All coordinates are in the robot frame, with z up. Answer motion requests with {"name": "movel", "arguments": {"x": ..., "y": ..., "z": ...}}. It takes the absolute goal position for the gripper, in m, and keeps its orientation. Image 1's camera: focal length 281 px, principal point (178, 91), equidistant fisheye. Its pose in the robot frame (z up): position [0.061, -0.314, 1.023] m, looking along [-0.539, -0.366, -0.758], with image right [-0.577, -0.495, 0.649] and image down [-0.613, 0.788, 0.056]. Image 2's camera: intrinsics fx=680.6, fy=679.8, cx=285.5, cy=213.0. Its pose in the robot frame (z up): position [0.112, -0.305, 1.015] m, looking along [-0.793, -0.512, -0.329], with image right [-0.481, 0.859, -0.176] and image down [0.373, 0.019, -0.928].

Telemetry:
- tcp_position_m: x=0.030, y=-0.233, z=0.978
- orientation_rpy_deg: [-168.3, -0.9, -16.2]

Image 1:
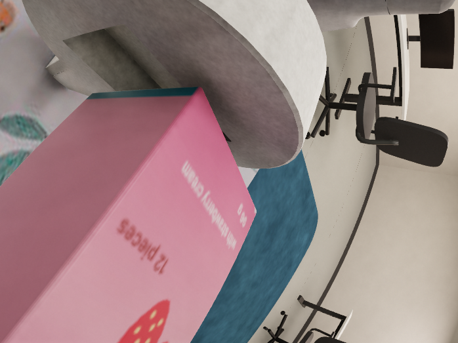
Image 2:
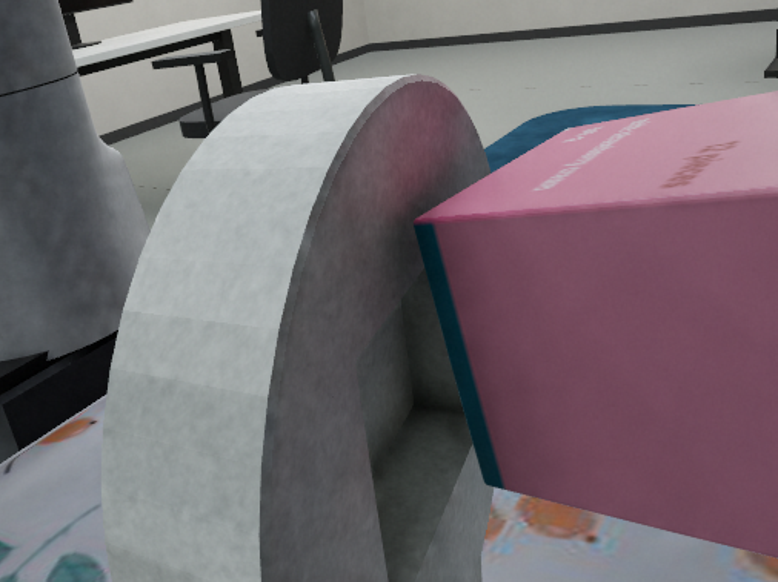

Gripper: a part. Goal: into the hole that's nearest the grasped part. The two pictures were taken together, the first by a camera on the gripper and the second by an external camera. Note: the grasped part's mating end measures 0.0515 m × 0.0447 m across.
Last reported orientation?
[-168.3, -0.9, -16.2]
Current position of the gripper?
x=0.030, y=-0.233, z=0.978
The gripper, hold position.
{"name": "movel", "arguments": {"x": 0.030, "y": -0.233, "z": 0.978}}
